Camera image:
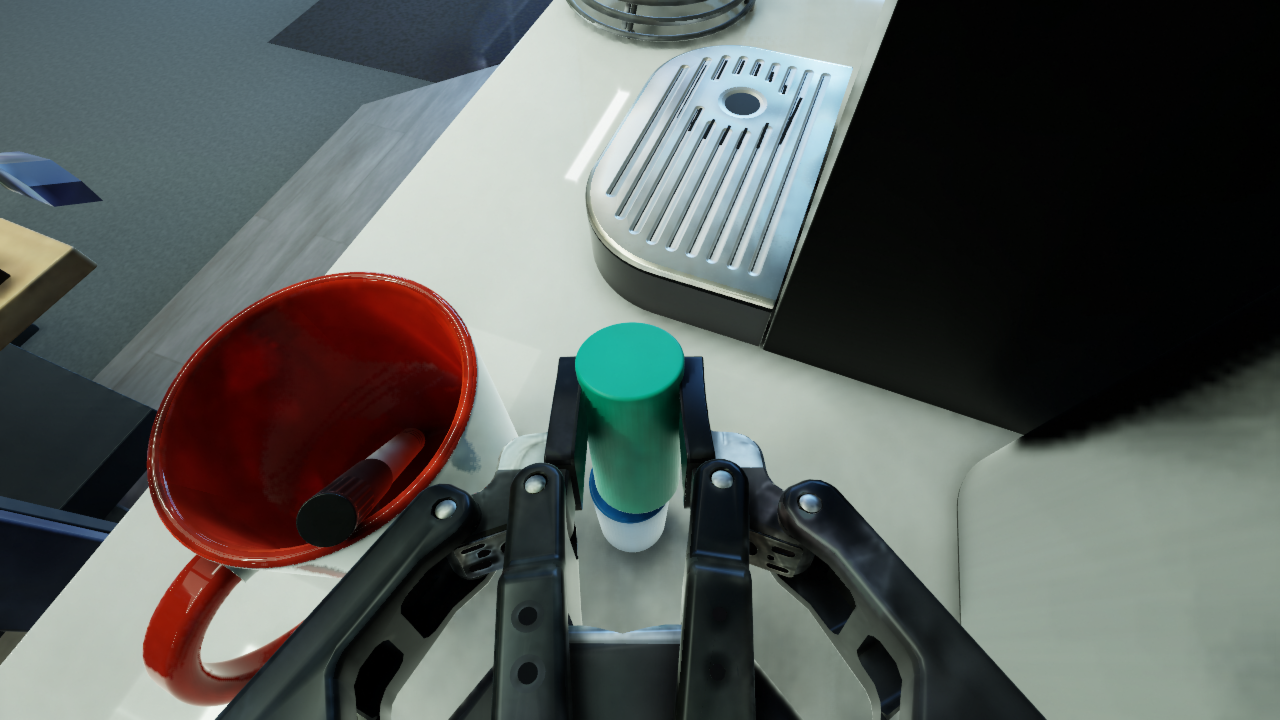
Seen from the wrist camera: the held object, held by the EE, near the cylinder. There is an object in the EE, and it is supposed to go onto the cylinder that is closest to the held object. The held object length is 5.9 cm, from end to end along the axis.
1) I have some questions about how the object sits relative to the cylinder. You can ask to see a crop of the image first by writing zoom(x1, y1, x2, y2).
zoom(500, 320, 780, 600)
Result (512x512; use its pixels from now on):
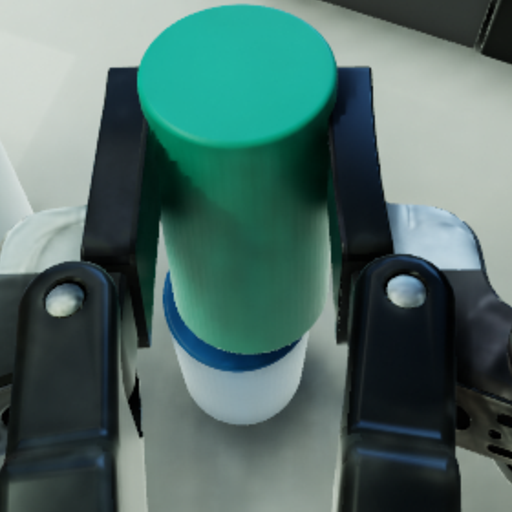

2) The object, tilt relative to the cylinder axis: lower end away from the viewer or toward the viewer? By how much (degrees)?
15° toward

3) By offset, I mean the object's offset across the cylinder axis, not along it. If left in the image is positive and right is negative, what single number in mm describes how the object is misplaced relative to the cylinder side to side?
-2.6 mm

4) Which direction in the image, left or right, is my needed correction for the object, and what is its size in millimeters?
Left, 2.6 mm

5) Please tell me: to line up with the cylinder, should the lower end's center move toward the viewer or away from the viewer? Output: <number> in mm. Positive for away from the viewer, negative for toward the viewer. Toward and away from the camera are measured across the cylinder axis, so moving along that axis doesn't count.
-0.2

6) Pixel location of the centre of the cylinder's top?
(238, 293)

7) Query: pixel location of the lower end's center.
(251, 285)

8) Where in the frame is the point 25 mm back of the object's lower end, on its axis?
(245, 206)

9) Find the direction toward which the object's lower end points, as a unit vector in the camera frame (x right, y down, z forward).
[0.03, 0.69, 0.72]

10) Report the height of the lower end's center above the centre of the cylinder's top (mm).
4.2

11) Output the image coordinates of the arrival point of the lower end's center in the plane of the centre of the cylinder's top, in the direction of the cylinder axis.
(251, 291)

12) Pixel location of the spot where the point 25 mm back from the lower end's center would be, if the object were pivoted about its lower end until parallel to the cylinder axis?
(249, 241)

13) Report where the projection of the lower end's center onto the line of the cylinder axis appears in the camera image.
(237, 287)
